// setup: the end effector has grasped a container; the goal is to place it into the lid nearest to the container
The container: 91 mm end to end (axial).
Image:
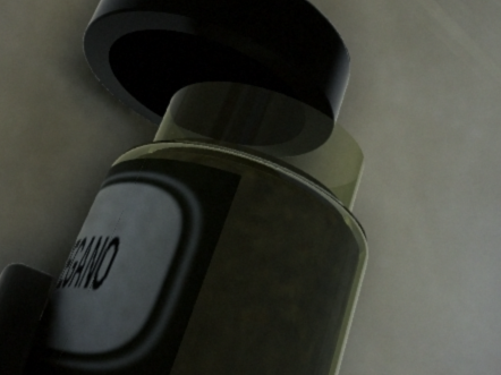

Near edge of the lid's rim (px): x=219, y=42
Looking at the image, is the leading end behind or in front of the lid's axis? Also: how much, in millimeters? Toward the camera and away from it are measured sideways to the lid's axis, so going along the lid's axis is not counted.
2.5 mm behind
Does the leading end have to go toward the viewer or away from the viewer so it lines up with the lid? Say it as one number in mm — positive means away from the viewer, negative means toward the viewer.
-2.5
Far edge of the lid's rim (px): x=195, y=133
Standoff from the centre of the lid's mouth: 3.0 mm
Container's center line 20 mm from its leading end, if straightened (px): x=227, y=247
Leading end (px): x=265, y=139
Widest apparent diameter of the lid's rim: 209 px
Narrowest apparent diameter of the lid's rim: 93 px
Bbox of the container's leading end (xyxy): [169, 81, 364, 188]
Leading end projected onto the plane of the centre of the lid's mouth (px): x=270, y=124
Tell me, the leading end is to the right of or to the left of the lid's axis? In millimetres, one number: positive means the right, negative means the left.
12.2
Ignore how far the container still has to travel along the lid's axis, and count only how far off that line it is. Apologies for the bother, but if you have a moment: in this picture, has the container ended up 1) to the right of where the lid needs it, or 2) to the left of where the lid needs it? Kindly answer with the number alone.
1
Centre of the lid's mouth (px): x=206, y=93
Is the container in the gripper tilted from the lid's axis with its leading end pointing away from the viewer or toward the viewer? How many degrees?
1° away
